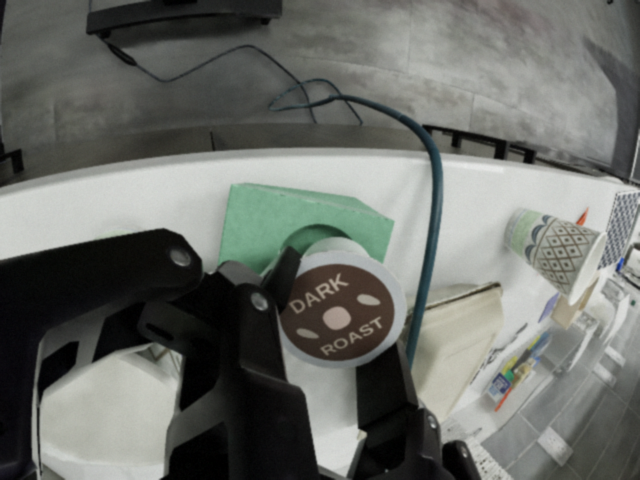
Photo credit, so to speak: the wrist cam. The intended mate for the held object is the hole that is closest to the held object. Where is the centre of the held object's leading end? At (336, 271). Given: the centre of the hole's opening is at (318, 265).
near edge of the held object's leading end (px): (328, 236)
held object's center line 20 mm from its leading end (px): (336, 289)
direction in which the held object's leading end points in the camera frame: [0.05, -0.28, 0.96]
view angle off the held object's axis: 23°
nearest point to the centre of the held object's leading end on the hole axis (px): (318, 266)
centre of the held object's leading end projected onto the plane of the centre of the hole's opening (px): (335, 270)

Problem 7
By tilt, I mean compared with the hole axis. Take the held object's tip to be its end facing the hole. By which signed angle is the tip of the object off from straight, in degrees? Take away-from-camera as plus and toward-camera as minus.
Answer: -3°

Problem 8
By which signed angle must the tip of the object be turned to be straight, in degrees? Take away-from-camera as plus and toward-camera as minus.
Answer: +3°

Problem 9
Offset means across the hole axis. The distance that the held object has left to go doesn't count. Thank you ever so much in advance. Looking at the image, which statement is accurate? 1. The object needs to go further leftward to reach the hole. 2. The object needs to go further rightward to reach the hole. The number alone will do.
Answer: 1

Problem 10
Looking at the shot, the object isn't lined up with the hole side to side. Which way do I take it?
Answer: Left

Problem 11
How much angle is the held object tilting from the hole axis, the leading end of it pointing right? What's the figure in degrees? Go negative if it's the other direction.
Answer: 6

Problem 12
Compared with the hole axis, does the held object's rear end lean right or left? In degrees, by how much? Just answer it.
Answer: 6° left

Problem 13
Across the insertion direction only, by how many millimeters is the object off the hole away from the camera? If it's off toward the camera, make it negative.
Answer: +4.5 mm

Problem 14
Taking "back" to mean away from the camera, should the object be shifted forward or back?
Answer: forward
